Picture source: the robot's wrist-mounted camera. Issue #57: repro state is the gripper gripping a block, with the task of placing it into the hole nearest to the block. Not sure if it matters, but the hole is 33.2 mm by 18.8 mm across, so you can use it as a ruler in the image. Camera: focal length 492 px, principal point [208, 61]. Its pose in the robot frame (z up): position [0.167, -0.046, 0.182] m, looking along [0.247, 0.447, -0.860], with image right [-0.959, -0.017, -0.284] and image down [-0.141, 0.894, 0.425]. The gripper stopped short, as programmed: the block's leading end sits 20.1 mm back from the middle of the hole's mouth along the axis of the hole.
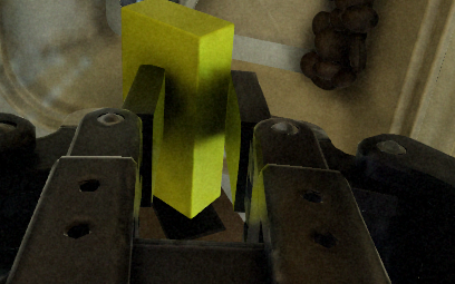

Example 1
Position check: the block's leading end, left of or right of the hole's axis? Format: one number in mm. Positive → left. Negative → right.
3
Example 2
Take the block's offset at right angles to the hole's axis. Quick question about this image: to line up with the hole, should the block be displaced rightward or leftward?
It should be displaced rightward.
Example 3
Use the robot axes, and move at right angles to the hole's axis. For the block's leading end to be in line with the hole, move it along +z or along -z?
-z
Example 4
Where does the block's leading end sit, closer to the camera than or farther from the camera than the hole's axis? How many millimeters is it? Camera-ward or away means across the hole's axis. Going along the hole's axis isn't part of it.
Closer, 14 mm
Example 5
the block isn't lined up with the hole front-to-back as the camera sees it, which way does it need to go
back, away from the camera
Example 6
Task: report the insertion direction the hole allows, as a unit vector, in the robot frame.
[0.04, 1.00, 0.00]
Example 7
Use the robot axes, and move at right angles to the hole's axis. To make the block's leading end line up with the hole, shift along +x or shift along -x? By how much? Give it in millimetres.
+x, 2 mm
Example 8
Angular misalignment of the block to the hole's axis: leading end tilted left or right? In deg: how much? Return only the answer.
Left, 0.3°
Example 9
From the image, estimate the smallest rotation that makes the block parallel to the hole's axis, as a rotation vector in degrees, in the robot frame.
[-1, 0, 0]
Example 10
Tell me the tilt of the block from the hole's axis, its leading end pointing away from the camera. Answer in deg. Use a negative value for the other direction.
-1.1
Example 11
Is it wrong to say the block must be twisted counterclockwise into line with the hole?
Yes
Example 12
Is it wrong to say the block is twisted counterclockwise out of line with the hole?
No
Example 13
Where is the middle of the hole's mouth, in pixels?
[180, 201]
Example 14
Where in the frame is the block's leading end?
[171, 186]
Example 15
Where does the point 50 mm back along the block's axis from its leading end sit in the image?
[176, 43]
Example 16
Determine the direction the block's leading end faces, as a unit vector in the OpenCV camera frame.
[-0.06, 0.90, 0.44]
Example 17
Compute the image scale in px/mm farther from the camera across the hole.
2.0
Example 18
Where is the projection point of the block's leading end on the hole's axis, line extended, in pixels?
[181, 157]
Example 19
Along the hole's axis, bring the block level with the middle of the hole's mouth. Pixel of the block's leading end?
[170, 232]
